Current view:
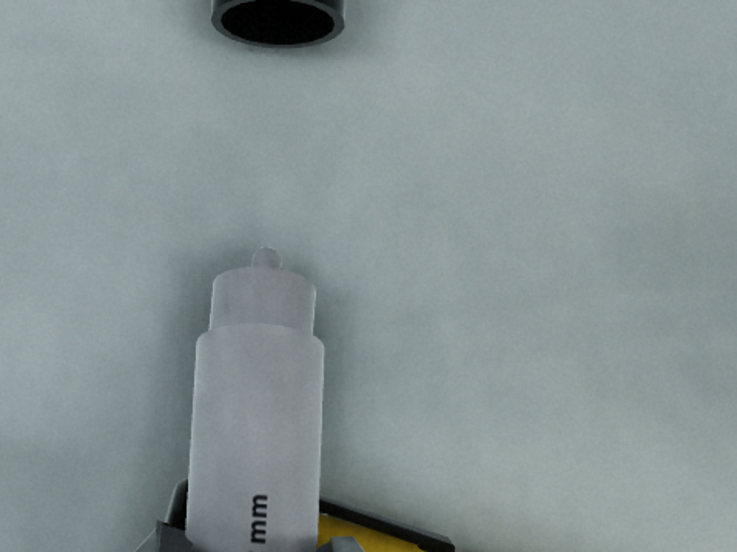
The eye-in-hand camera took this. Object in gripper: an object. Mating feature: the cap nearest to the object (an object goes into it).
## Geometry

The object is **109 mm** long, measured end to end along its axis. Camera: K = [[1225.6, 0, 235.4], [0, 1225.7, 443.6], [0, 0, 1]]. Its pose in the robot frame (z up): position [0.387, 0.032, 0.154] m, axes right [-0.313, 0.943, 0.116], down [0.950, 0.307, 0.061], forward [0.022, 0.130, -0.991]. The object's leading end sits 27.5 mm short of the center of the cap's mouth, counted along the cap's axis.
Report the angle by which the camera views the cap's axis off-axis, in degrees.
68°
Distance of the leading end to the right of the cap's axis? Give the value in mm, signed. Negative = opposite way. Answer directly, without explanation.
+0.2
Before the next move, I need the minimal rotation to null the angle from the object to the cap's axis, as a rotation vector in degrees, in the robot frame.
[-3, 12, 1]
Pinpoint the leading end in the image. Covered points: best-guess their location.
(267, 248)
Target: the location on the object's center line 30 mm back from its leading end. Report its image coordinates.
(256, 481)
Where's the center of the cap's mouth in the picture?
(277, 23)
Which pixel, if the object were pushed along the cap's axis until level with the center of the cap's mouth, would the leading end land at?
(278, 33)
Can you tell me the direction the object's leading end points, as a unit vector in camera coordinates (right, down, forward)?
[0.05, -0.96, 0.26]
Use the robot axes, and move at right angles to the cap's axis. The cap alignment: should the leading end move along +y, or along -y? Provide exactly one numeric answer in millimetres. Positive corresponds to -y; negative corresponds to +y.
+0.6
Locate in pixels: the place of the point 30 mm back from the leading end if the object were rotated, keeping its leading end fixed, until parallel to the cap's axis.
(255, 487)
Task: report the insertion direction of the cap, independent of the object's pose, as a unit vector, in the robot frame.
[-0.96, -0.25, -0.11]
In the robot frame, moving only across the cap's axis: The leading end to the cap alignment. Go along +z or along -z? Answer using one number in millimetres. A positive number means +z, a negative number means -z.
+3.0
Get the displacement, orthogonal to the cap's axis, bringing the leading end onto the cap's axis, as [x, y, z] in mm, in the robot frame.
[-0.2, -0.6, 3.0]
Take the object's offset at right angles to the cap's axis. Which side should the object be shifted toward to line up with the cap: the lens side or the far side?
the lens side
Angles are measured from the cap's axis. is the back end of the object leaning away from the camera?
no
